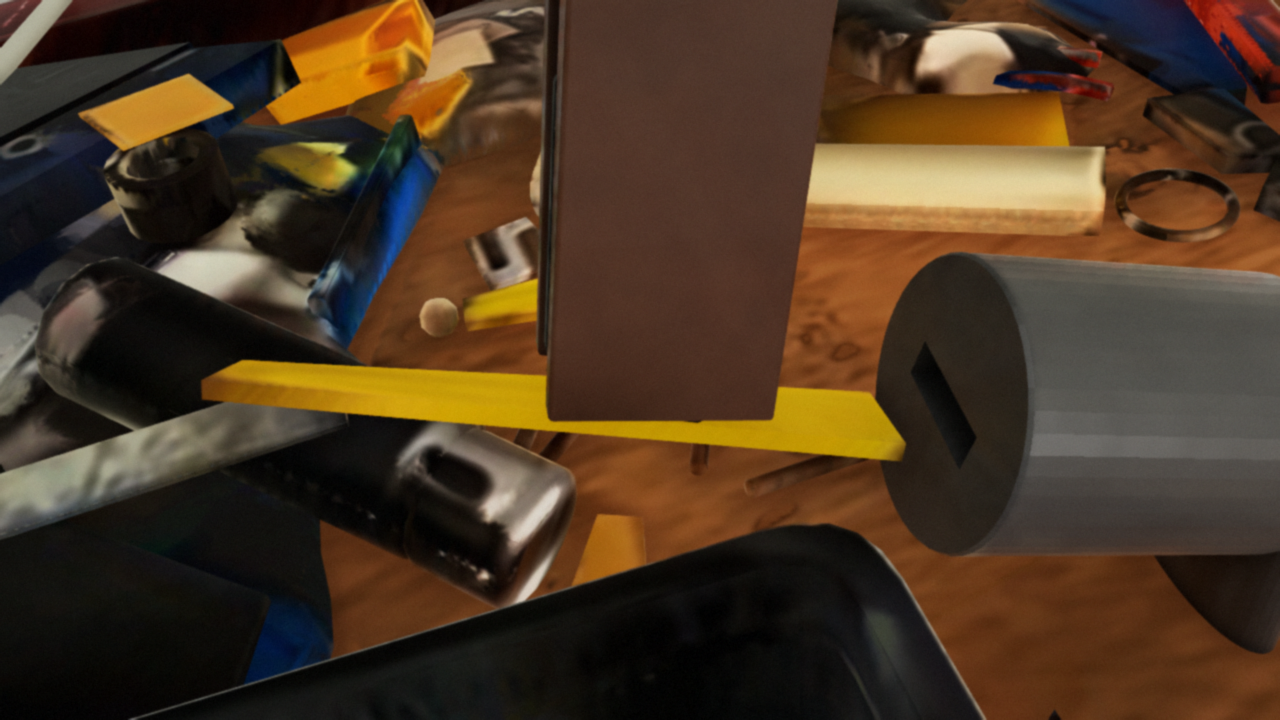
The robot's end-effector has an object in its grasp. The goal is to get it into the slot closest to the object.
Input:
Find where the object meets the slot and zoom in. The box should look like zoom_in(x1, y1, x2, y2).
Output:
zoom_in(710, 280, 1020, 590)
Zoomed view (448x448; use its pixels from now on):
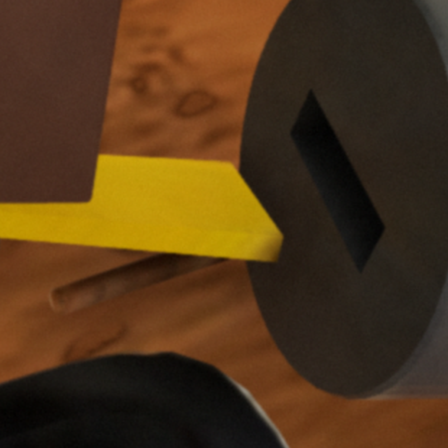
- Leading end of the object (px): (253, 209)
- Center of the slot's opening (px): (334, 178)
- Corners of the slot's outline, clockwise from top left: (310, 88), (385, 227), (360, 274), (289, 133)
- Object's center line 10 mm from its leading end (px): (147, 202)
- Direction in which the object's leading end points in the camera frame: [0.98, 0.08, 0.16]
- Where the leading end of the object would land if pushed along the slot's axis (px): (326, 211)
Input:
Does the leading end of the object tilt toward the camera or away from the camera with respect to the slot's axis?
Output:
Toward
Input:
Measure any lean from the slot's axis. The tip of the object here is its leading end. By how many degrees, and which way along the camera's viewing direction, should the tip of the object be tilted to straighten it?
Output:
4° away from the camera
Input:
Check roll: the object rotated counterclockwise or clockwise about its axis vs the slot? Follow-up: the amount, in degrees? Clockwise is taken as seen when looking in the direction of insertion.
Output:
Counterclockwise, 18°
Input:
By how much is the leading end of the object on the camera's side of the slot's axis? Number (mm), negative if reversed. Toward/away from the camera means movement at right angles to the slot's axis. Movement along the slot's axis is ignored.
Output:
-1.4
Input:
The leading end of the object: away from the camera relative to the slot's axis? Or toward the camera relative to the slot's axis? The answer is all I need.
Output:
Away
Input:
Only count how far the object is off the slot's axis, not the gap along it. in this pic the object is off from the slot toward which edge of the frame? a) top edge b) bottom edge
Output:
b
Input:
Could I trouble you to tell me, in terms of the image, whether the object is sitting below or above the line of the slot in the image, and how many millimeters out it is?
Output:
Below, 3.1 mm
